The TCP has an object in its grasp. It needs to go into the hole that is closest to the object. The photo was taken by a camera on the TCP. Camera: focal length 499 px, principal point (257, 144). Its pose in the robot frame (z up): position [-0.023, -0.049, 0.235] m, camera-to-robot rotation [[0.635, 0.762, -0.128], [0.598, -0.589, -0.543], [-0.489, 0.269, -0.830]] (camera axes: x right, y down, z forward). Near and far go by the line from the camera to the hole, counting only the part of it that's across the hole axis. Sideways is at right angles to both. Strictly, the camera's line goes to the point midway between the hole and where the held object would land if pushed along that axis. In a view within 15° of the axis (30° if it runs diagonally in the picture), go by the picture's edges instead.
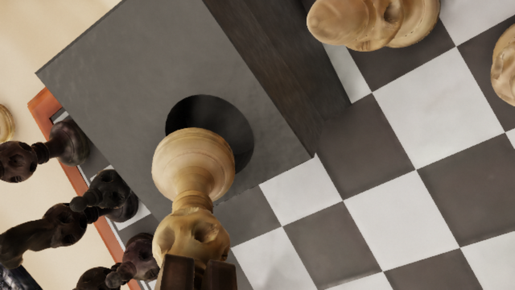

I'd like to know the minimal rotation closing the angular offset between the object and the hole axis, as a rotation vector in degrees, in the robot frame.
[10, -16, -2]
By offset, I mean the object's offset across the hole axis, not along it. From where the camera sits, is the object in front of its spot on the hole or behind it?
behind
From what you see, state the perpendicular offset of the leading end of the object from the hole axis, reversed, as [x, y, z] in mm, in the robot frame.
[-1.2, 5.6, 0.1]
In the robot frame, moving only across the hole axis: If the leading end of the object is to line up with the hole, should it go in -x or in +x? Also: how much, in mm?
-x, 1.2 mm
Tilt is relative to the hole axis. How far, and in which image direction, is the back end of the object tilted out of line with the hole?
17° to the right
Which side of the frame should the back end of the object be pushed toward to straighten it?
Left
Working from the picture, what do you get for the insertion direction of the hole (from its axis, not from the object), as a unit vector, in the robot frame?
[-0.31, -0.05, -0.95]
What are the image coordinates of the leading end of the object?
(194, 161)
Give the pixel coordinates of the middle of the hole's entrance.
(208, 138)
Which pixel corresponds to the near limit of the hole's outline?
(232, 104)
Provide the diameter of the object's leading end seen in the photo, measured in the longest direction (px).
81 px
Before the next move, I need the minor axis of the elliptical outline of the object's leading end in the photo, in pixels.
68 px
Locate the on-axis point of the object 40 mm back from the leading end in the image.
(191, 236)
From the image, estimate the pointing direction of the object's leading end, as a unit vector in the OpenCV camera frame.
[-0.09, -0.50, 0.86]
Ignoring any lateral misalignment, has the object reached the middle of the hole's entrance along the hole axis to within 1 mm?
no
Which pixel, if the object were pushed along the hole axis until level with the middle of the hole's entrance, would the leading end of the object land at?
(202, 149)
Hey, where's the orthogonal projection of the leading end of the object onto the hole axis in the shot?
(200, 150)
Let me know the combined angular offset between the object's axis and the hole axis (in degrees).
19°
